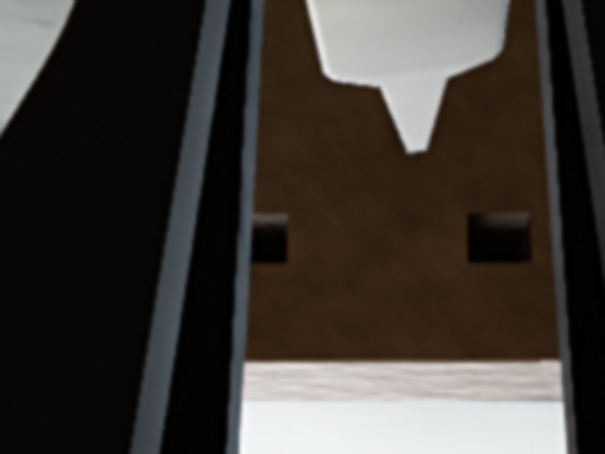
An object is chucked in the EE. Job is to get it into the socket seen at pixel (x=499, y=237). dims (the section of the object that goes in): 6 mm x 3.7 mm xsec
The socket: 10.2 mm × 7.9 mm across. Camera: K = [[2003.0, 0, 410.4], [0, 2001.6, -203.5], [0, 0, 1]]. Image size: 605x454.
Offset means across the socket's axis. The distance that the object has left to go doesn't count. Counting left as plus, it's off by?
13 mm

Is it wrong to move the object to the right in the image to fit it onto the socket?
No

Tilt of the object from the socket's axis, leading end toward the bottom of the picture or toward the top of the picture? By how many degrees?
Up, 5 deg

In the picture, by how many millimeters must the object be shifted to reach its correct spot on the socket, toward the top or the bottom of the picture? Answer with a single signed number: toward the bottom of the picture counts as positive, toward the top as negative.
+3 mm

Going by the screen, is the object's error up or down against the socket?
The error is up on the screen.

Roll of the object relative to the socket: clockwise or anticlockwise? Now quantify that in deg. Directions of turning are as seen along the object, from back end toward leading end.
Anticlockwise, 7 deg

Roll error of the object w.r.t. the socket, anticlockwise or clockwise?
Anticlockwise

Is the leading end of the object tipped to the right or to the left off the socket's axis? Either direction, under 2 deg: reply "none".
none
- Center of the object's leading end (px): (416,143)
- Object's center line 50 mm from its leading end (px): (410,64)
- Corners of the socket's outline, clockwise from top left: (467,213), (530,213), (531,261), (467,262)
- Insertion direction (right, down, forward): [0.00, 0.43, 0.90]
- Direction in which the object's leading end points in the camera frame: [0.01, 0.35, 0.94]

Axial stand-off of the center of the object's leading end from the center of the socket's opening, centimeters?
Unclear from nearly end-on: roughly 2.8 to 6.2 cm. A look from the side would settle it.
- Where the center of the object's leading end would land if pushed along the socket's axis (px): (415,218)
